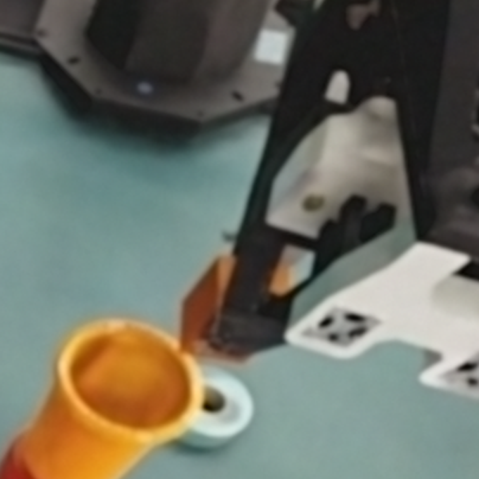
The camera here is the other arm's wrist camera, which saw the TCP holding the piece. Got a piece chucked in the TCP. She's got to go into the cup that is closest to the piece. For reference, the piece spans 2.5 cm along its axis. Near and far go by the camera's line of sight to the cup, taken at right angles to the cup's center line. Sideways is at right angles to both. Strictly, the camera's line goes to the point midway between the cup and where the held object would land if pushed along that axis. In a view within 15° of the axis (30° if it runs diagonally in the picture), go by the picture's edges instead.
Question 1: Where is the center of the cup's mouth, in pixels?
(129, 376)
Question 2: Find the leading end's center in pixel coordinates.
(211, 333)
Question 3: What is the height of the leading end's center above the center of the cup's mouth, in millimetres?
21.4
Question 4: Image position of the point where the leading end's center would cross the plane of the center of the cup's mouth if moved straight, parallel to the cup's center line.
(180, 369)
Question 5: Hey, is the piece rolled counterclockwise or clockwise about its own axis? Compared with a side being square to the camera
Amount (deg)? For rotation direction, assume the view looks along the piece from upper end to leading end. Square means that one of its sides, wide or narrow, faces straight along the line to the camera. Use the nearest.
32° counterclockwise
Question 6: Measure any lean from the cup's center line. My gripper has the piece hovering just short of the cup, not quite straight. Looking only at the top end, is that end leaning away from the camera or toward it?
Toward the camera.
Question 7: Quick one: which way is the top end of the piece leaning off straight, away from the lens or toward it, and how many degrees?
Toward the lens, 4°
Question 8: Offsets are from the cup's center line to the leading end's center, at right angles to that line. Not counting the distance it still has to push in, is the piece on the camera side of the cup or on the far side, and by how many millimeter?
On the far side, 17.0 mm.
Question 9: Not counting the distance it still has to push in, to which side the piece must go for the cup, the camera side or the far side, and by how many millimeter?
To the camera side, 17.0 mm.
